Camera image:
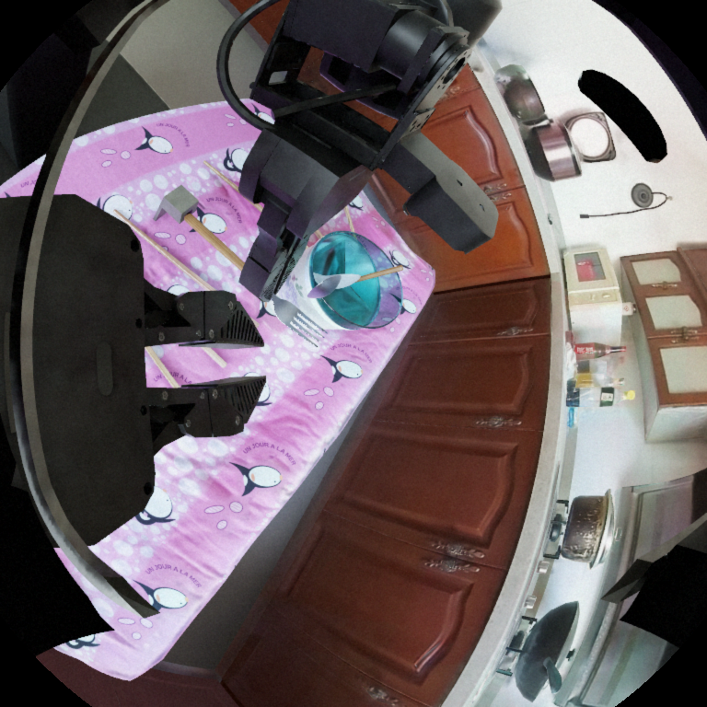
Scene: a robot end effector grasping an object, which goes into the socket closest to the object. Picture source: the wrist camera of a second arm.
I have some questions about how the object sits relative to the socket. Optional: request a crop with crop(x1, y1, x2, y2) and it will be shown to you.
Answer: crop(140, 180, 240, 280)
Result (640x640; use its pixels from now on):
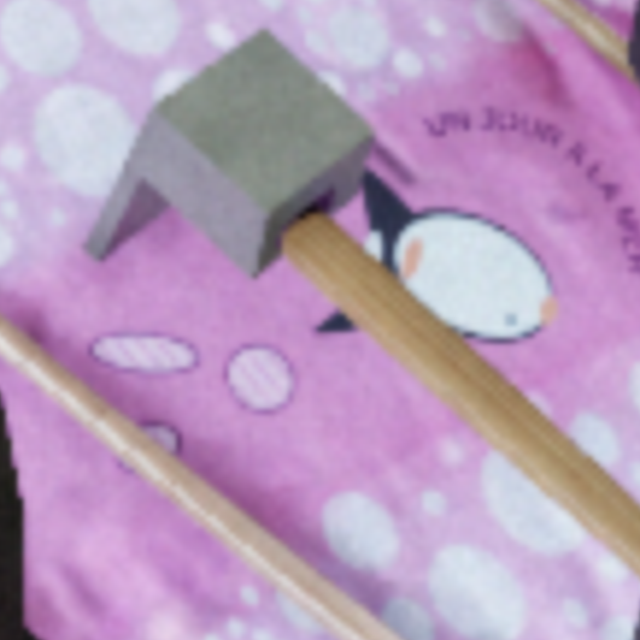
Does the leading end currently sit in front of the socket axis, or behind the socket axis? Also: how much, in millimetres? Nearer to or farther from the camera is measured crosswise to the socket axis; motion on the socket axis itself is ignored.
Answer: Hard to tell from this view: somewhere between 11.0 mm in front and 3.0 mm behind. I'd look again from closer, or from another side.
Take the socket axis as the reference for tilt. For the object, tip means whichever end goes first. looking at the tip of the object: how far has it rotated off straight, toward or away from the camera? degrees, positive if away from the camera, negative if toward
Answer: +7°
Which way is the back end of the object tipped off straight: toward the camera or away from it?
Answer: The back end is tipped toward the camera.
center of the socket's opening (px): [307, 218]
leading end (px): [297, 228]
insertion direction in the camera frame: [-0.69, -0.63, -0.37]
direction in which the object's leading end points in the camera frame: [-0.71, -0.65, -0.26]
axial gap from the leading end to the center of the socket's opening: 0.5 mm
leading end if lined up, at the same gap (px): [309, 219]
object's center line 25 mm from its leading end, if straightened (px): [394, 318]
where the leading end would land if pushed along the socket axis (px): [295, 226]
